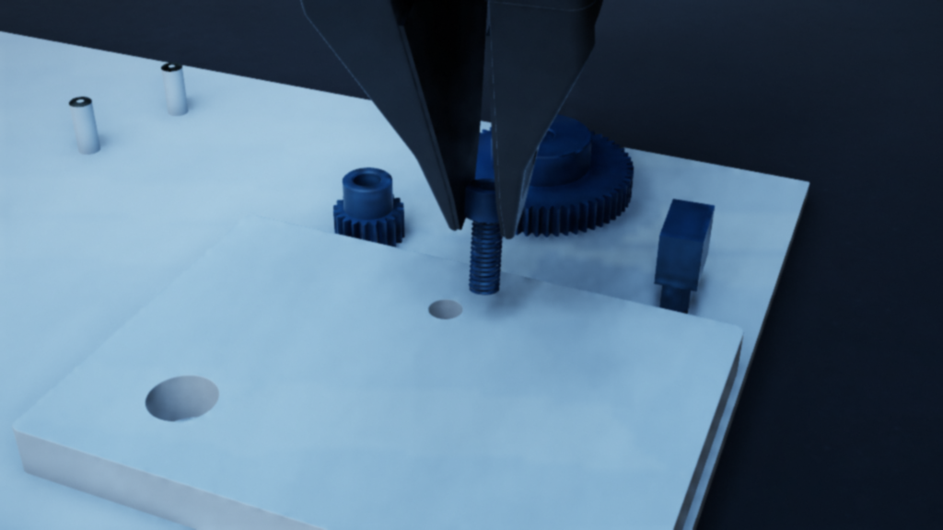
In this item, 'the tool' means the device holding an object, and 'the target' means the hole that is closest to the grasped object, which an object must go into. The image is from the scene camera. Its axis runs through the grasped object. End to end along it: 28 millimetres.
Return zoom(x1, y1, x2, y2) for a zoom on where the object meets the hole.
zoom(350, 140, 600, 390)
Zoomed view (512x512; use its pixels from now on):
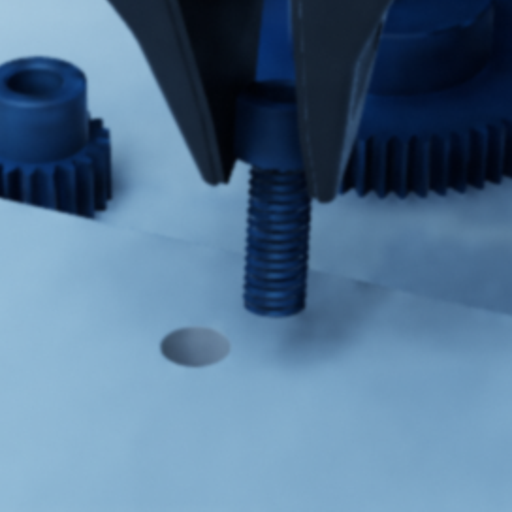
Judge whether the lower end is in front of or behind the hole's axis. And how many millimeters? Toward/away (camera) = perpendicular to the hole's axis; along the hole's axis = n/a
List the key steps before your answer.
Lower end at (274, 305), hole at (195, 345)
Gap along the axis ≈ 9.9 mm
Pushed straight in, it lands at (273, 368)
Its miss has a component of 22.7 px toward the viewer
Scale that way ≈ 4.49 px/mm
Offset = 22.7 / 4.49 = 5.1 mm
So: in front, 5.1 mm
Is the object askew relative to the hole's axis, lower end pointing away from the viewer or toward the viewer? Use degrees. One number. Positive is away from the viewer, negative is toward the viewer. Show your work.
If it were straight, the object would be seen about 56° from end-on
It's seen about 68° from end-on
Its top leans 68 - 56 = 12° away from the viewer, so its lower end points toward the viewer
So: -12
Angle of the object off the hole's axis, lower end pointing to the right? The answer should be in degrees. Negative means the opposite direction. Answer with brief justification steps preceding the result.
Lower end at (274, 305)
20 mm back along its center line: (282, 155)
If it were straight, that would be at (276, 169)
The difference has a component of 6.6 px to the right
At about 8.15 px/mm, that's 6.6 / 8.15 = 0.8 mm
Its top leans asin(0.8 / 20) = 2° that way, so its lower end points to the left
So: -2
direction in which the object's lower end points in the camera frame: [-0.05, 0.93, 0.36]
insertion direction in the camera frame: [-0.01, 0.84, 0.55]
